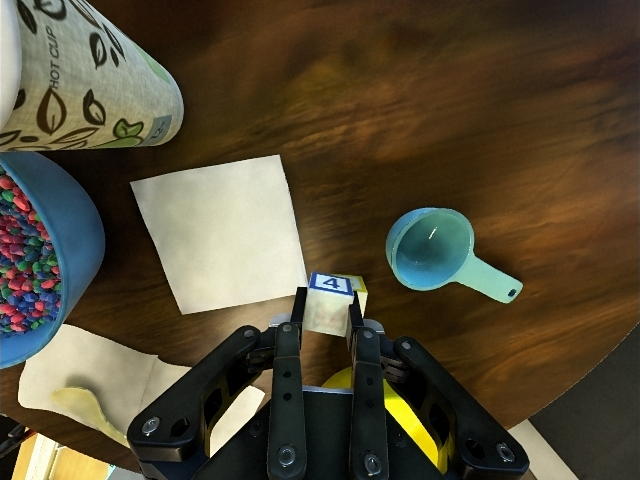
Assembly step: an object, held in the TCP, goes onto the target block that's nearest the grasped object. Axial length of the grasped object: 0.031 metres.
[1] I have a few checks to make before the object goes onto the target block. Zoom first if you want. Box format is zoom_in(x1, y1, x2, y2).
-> zoom_in(270, 230, 390, 350)
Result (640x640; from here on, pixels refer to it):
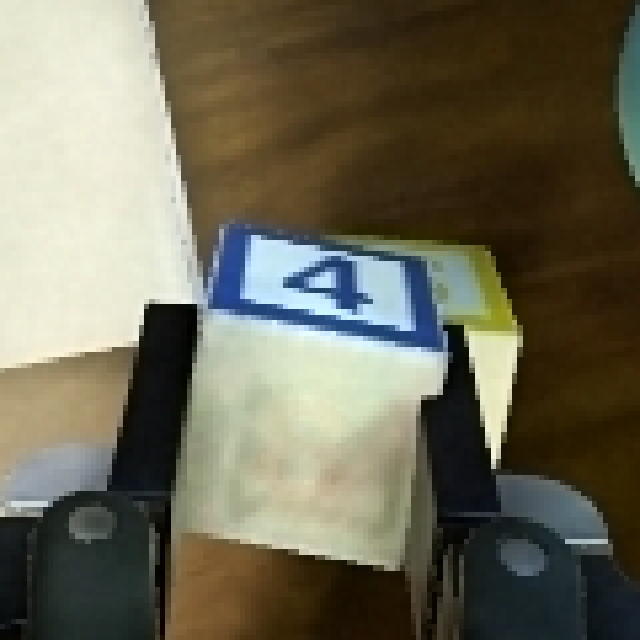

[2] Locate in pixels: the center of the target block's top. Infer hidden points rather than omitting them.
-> (410, 413)

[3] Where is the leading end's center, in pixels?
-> (307, 335)

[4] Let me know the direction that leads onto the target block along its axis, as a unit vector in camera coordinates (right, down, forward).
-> [0.00, -0.29, 0.96]

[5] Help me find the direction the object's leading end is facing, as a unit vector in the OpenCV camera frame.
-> [0.03, -0.21, 0.98]

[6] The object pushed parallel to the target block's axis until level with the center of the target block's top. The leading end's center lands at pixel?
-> (307, 327)

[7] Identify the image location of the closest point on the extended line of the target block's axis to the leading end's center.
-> (411, 422)

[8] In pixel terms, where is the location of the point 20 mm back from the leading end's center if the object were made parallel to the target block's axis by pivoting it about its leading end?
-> (312, 412)

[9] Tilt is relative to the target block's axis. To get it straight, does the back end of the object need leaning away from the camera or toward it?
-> Away from the camera

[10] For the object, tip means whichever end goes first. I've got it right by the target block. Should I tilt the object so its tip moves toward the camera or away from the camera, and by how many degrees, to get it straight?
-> Tip toward the camera, 5°

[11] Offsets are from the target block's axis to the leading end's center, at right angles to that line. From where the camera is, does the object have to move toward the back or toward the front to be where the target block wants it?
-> back

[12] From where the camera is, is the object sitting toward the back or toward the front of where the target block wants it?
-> front

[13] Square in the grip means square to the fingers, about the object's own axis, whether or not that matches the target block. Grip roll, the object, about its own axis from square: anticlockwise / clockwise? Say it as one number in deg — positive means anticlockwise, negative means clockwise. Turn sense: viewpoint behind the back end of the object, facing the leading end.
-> -6

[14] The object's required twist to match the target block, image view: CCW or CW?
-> CCW

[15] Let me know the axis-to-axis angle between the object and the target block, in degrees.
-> 5
